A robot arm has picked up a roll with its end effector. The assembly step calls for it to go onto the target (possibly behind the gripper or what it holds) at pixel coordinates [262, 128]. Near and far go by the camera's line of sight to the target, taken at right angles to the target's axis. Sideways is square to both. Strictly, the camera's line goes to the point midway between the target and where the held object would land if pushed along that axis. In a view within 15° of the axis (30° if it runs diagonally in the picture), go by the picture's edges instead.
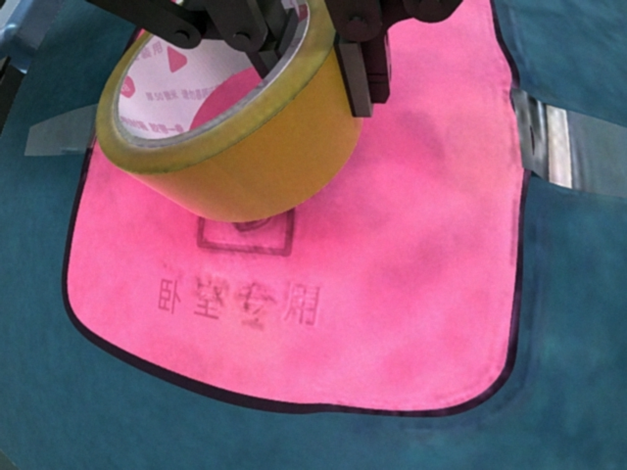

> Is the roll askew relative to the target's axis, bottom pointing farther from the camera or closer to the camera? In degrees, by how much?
closer, 8°
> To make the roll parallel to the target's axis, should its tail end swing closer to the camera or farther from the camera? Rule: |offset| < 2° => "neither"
closer
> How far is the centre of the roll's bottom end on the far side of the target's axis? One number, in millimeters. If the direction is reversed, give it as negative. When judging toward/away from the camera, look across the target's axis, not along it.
-13.5
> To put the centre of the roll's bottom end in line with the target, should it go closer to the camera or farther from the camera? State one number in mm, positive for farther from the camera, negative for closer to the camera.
13.5
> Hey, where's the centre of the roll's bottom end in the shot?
(251, 122)
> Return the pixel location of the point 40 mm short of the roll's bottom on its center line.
(207, 66)
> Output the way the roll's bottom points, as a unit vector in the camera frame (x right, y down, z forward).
[0.27, 0.26, 0.93]
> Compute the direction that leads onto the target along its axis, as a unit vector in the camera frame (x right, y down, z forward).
[0.19, 0.15, 0.97]
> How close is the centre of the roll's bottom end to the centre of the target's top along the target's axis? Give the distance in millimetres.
29.5 mm
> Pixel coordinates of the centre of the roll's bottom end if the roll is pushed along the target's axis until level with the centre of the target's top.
(271, 147)
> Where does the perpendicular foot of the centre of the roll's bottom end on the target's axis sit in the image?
(242, 102)
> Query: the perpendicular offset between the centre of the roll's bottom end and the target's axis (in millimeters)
13.7 mm
